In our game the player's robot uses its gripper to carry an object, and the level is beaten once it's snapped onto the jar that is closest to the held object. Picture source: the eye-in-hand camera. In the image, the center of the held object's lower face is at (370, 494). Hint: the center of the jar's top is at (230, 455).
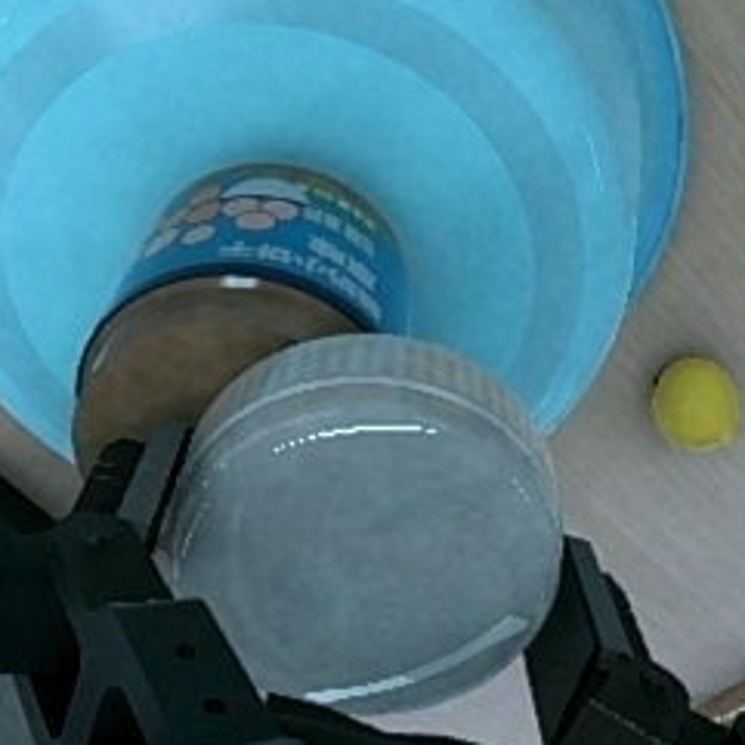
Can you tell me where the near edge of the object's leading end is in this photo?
(404, 335)

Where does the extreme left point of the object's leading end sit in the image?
(186, 465)

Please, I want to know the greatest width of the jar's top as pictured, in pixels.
318

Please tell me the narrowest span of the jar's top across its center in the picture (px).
241

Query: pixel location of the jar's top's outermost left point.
(69, 429)

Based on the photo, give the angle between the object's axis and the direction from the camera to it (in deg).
37.1

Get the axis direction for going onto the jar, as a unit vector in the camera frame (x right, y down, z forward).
[0.00, -0.50, 0.87]

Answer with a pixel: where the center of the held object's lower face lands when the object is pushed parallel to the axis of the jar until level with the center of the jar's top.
(373, 463)

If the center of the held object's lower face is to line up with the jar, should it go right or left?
left

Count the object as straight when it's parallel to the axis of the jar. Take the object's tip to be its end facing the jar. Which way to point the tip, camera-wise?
Toward the camera.

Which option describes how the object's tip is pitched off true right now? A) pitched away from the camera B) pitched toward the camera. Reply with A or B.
A
